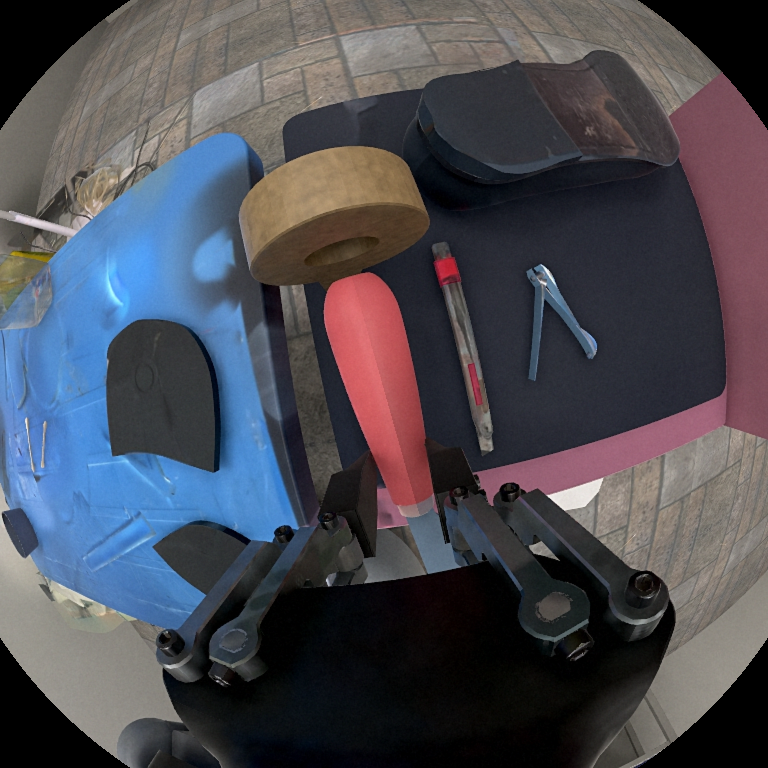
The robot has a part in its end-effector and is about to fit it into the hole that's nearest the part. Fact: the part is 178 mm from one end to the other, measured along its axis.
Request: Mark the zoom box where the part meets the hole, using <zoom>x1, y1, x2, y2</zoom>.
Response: <zoom>130, 180, 540, 590</zoom>
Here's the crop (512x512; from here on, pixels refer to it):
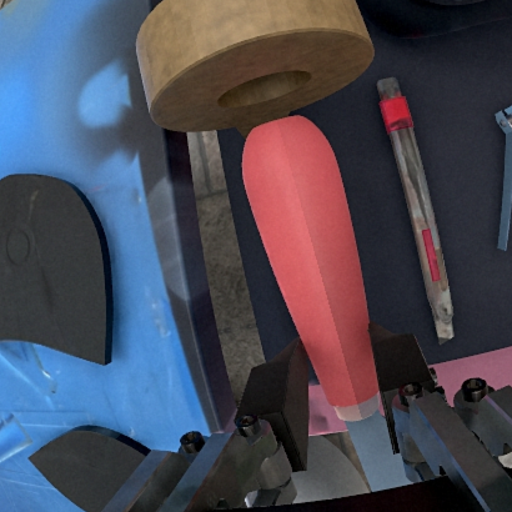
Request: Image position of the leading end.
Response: [275, 121]
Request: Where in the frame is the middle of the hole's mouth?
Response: [264, 89]
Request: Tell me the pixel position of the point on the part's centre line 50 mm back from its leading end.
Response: [319, 265]
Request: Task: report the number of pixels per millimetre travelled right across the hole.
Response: 3.1
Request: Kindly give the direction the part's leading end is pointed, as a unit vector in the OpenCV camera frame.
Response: [-0.29, -0.94, -0.18]
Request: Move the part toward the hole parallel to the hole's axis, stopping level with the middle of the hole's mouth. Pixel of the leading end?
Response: [266, 93]
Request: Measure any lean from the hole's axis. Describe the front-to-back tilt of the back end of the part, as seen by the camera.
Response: Leaning away from the camera
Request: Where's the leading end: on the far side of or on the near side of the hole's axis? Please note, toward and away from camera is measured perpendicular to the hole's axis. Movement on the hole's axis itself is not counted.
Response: Far side
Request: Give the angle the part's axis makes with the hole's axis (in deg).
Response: 5°
